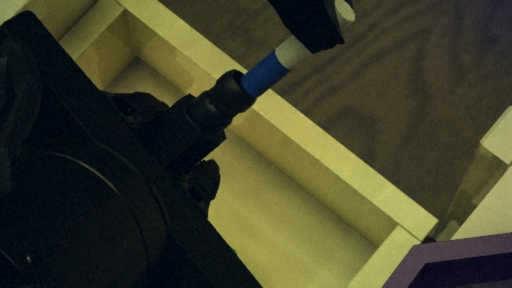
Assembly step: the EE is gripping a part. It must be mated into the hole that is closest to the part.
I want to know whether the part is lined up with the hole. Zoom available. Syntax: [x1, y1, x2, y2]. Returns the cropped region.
[200, 10, 320, 130]
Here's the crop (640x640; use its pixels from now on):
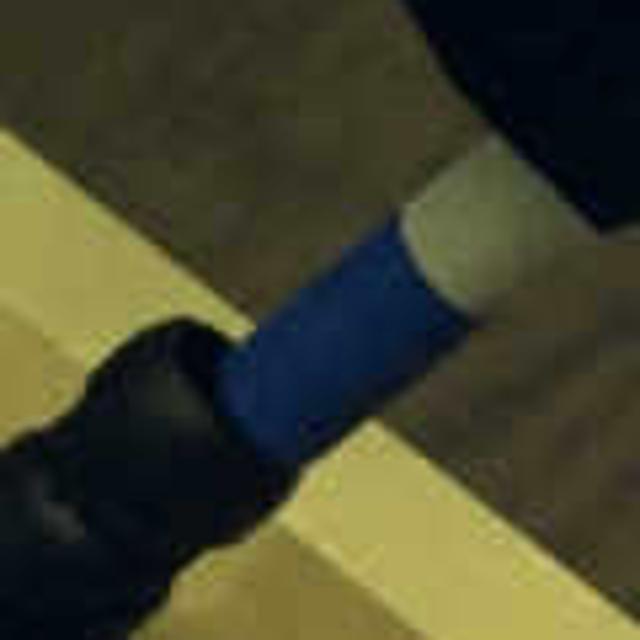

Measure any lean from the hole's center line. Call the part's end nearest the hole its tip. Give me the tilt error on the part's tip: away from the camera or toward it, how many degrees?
Away from the camera, 10°

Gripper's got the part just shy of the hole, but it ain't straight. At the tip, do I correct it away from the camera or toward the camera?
Toward

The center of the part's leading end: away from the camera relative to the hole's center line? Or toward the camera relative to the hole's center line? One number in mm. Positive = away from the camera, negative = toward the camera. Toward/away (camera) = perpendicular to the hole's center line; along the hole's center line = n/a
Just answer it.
-1.7

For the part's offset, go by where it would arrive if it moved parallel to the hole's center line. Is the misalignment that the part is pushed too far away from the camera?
No
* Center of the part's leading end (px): (264, 413)
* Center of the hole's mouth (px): (239, 395)
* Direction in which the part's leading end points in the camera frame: [-0.67, 0.52, 0.52]
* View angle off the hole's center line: 70°
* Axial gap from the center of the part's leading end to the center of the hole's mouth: 1.1 mm
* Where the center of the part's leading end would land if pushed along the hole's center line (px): (251, 424)
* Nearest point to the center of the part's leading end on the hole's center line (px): (252, 384)
